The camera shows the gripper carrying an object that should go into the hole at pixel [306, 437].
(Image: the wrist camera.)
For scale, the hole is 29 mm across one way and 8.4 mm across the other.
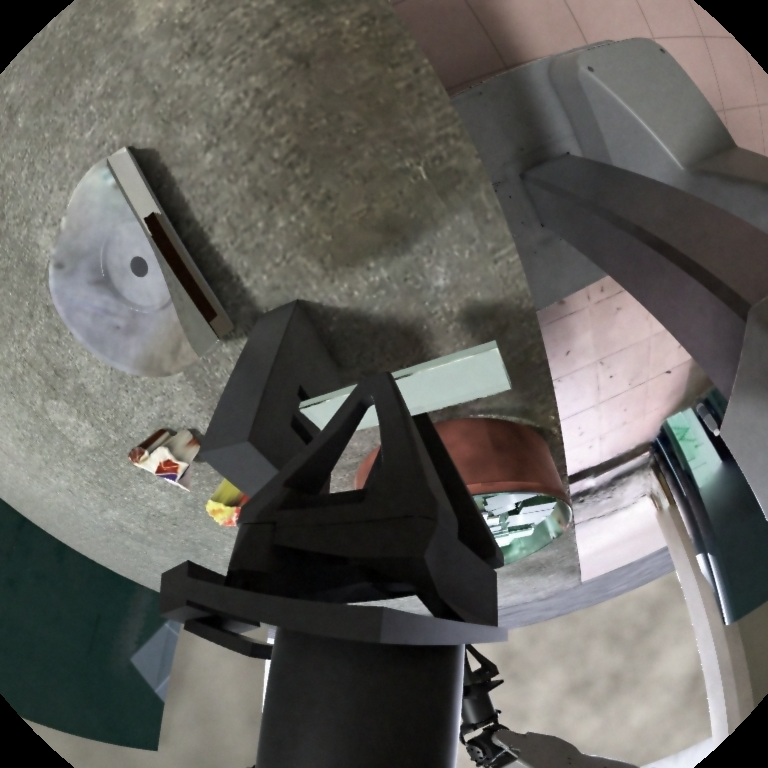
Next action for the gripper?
Tilt the object's back end 12° to the far side, pivoting on its leading end. Roll it 2° clockwise, as seen from its back end. Move the object 7 mm toward the bottom of the picture and 3 mm to the near side. Then slide it straight in.

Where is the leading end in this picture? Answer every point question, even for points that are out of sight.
[314, 420]

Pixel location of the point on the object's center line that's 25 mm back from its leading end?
[355, 409]

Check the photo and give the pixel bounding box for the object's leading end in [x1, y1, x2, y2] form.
[297, 402, 329, 437]

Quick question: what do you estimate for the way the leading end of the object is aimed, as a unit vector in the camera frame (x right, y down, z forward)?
[-0.87, 0.27, 0.41]

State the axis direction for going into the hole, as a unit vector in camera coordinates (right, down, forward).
[-0.94, 0.27, 0.22]

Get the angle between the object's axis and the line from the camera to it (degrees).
53°

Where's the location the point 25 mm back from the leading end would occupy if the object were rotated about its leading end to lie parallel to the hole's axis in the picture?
[359, 408]

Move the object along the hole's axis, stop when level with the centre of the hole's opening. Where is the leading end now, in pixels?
[305, 422]
